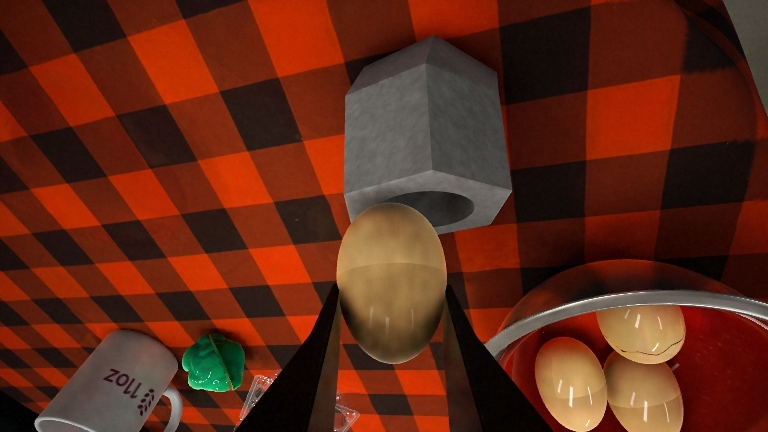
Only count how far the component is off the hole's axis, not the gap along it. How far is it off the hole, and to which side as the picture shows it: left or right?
15.6 mm to the left

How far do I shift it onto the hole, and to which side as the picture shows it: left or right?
15.6 mm to the right

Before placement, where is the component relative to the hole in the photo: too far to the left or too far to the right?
It's too far to the left.

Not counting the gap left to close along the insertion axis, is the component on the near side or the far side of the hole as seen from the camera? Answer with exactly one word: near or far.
near
